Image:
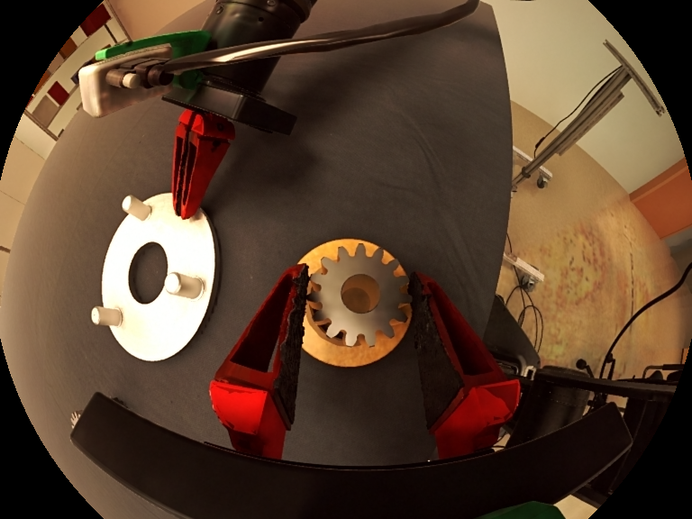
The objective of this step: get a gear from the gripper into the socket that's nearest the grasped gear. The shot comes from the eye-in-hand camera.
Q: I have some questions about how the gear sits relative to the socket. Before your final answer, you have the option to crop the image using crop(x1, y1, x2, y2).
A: crop(290, 210, 460, 380)
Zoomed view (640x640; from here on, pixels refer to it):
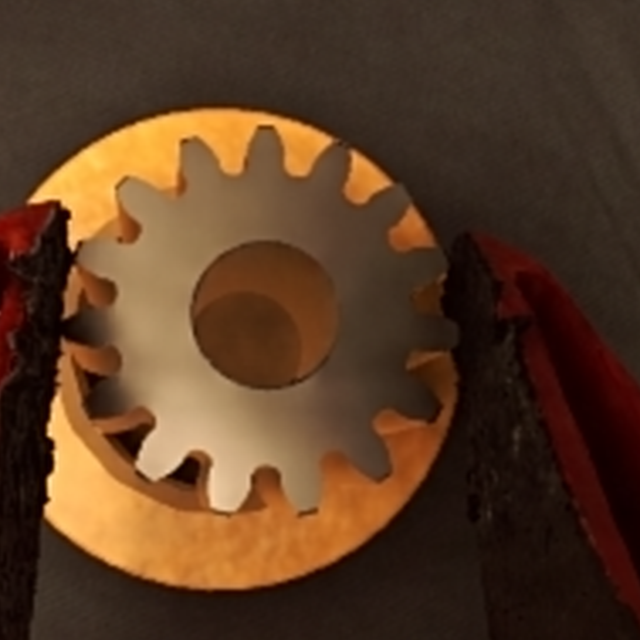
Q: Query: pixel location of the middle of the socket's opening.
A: (219, 344)
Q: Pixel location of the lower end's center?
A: (244, 348)
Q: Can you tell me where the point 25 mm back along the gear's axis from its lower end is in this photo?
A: (266, 314)
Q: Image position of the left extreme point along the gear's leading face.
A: (80, 346)
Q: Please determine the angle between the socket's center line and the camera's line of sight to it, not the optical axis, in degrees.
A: 4.2°
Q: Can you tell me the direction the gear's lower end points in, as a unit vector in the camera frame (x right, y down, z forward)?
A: [-0.06, 0.31, 0.95]
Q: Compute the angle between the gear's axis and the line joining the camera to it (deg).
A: 9.8°
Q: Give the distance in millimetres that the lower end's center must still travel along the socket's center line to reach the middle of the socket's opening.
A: Unclear from nearly end-on: roughly 6 to 20 mm. A look from the side would settle it.
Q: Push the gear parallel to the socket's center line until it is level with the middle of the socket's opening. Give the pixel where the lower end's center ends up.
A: (241, 355)
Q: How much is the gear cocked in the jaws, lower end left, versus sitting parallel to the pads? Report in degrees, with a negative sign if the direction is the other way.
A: 2.1
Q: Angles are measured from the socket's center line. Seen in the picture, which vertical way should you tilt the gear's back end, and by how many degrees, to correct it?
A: Down, 4.2°
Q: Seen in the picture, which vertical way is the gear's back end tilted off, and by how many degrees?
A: Up, 4.2°
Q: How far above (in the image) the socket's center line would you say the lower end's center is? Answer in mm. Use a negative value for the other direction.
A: -1.6
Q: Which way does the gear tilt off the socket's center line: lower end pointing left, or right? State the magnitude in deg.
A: left, 3.5°
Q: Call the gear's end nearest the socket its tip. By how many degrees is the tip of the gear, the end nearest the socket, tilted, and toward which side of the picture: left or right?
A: 3.5° to the left
